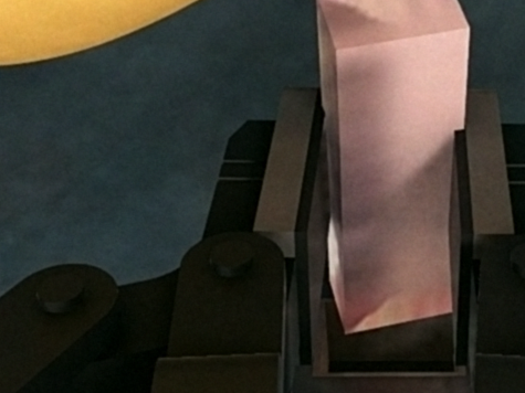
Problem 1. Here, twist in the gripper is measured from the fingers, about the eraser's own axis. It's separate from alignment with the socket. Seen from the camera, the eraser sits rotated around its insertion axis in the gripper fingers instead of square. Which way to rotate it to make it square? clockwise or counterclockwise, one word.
clockwise
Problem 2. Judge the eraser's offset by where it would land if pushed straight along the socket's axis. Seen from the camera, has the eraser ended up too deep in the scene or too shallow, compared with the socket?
Too deep
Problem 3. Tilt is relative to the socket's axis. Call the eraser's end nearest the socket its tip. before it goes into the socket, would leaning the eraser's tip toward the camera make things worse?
no
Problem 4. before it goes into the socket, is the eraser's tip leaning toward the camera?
no
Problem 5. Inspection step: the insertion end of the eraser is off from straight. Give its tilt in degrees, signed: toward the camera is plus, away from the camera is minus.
-6°
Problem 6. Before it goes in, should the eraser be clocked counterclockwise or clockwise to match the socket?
clockwise
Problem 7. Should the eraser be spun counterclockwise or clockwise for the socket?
Clockwise
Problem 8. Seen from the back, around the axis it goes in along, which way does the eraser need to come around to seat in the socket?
Clockwise
